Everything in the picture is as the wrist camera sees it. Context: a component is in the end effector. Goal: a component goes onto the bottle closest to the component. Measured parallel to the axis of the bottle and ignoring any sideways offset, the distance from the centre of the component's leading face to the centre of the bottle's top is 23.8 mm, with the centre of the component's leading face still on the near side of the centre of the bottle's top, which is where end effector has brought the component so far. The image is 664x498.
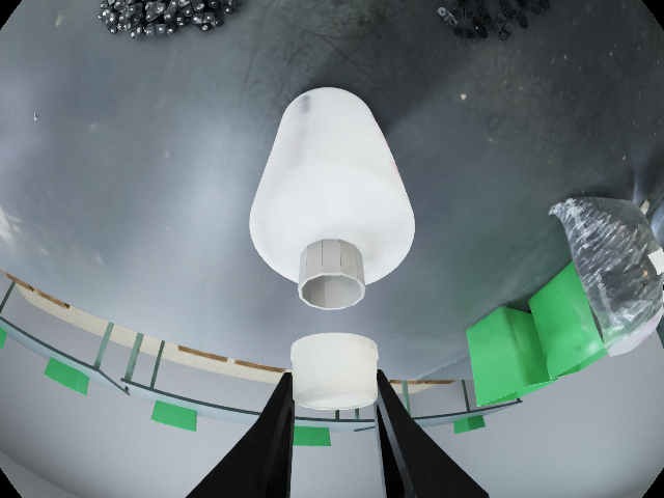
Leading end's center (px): (334, 349)
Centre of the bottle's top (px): (331, 293)
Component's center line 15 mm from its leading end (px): (335, 379)
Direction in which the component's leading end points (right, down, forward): [-0.02, -0.71, 0.71]
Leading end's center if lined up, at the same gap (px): (332, 339)
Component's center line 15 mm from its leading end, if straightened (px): (335, 380)
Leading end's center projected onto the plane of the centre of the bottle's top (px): (333, 306)

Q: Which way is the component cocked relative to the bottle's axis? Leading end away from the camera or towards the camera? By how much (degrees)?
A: 2° away

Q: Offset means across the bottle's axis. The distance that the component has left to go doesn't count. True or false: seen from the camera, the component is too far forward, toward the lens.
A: False

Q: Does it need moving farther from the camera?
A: No.

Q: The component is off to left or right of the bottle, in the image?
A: Right
